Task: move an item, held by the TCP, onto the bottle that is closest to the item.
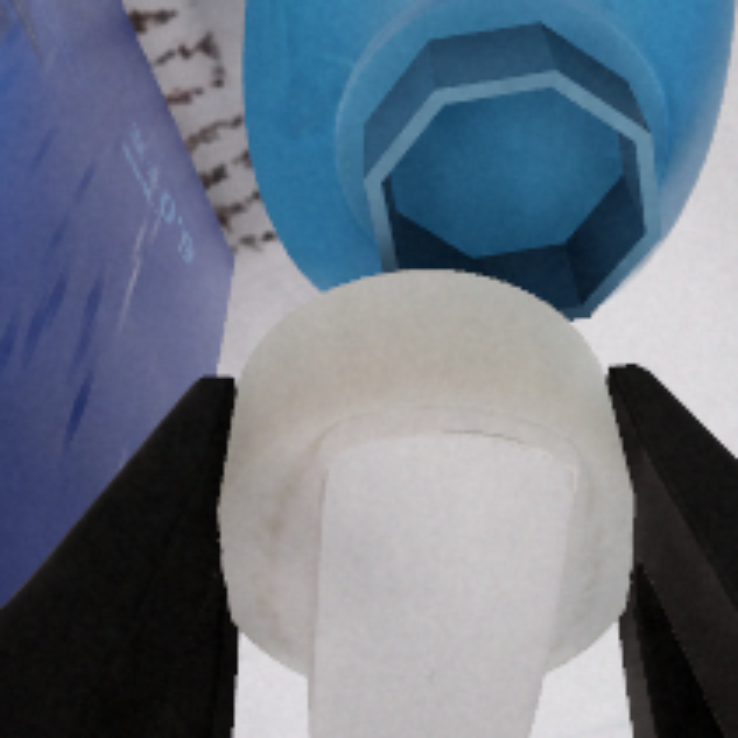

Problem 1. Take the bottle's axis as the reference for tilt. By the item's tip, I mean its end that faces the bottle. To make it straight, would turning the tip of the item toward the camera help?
No
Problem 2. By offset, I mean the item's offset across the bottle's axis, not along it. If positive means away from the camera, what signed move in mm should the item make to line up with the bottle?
-13.6 mm
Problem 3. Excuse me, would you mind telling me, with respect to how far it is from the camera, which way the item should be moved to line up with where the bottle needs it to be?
Nearer the camera
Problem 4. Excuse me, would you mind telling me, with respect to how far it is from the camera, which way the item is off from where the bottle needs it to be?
Too far from the camera
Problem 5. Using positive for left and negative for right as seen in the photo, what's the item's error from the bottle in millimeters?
+10.2 mm
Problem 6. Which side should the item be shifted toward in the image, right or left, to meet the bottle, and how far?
Right, 10.2 mm
